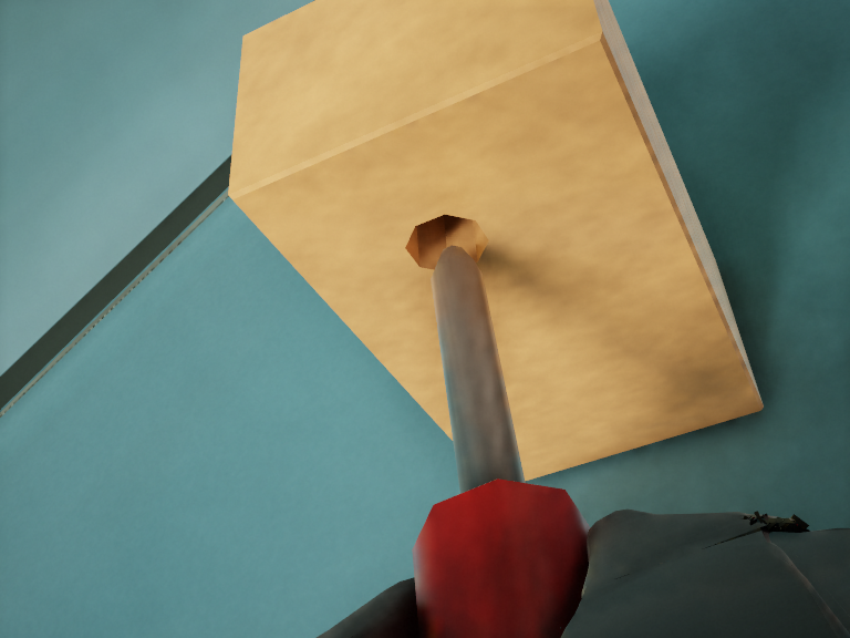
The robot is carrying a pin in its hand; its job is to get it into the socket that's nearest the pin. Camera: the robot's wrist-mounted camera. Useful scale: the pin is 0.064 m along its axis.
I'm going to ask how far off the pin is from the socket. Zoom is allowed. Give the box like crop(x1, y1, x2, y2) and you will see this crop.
crop(310, 170, 710, 570)
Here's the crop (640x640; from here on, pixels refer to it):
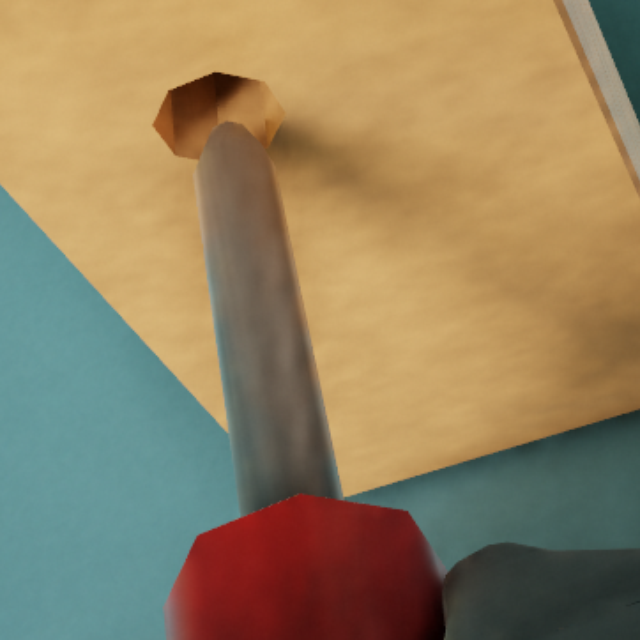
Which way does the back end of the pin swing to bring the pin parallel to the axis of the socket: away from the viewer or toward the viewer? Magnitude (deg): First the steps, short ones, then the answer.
If it were straight, the pin would be seen about 47° from end-on
It's seen about 36° from end-on
Its back end leans 47 - 36 = 11° toward the viewer, so its leading end points away from the viewer
Final answer: away, 11°
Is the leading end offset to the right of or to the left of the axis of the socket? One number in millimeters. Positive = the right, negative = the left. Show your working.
Leading end at [227, 135], socket at [219, 119]
Gap along the axis ≈ 1.5 mm
Pushed straight in, it lands at [226, 119]
Its miss has a component of 7.1 px to the right
Scale that way ≈ 14.79 px/mm
Offset = 7.1 / 14.79 = 0.5 mm
Final answer: 0.5
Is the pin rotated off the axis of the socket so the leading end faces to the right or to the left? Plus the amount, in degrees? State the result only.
left, 2°
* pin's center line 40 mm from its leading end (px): [311, 618]
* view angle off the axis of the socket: 46°
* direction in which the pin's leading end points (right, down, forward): [-0.08, -0.63, 0.77]
